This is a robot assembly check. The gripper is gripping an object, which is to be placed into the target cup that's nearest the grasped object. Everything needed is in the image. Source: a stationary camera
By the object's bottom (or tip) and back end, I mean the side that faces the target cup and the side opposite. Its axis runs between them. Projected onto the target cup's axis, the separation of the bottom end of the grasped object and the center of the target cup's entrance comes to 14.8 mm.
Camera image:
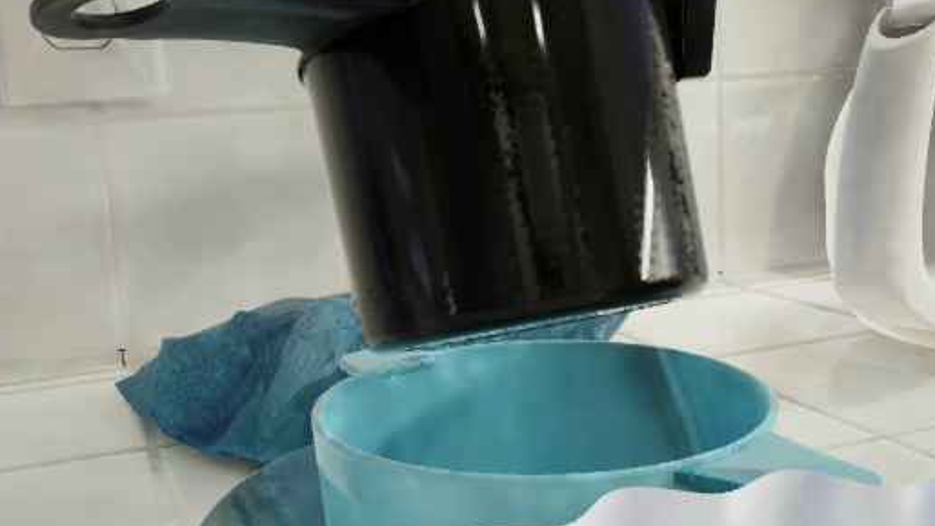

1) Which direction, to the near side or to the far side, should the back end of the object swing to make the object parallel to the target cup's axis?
Near side

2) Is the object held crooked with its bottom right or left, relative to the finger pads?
Right
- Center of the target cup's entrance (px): x=538, y=396
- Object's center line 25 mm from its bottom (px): x=513, y=206
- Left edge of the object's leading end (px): x=372, y=357
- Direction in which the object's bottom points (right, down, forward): [0.18, 0.98, -0.08]
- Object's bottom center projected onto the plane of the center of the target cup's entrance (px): x=539, y=397
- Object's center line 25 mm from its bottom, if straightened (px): x=530, y=204
